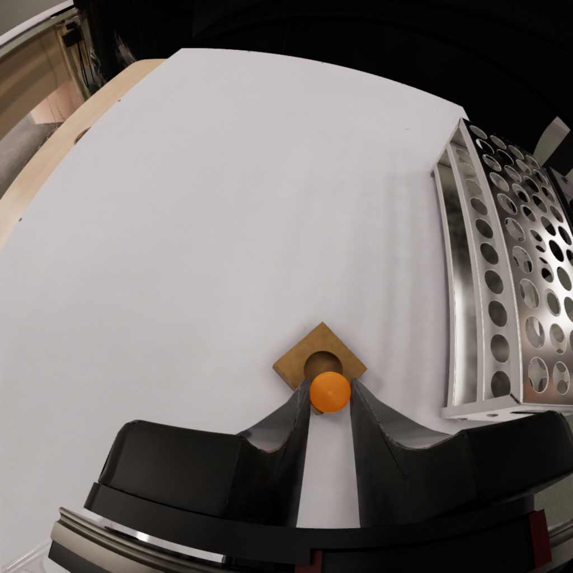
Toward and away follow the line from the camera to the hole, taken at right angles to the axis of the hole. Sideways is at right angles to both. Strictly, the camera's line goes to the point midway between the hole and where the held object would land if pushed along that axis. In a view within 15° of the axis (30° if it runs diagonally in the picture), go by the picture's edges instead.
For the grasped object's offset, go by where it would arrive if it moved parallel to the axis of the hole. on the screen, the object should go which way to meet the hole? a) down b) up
b
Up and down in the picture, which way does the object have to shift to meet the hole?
Up
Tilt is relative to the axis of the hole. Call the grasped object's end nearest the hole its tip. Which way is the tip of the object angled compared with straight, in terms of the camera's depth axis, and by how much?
Away from the camera, 17°
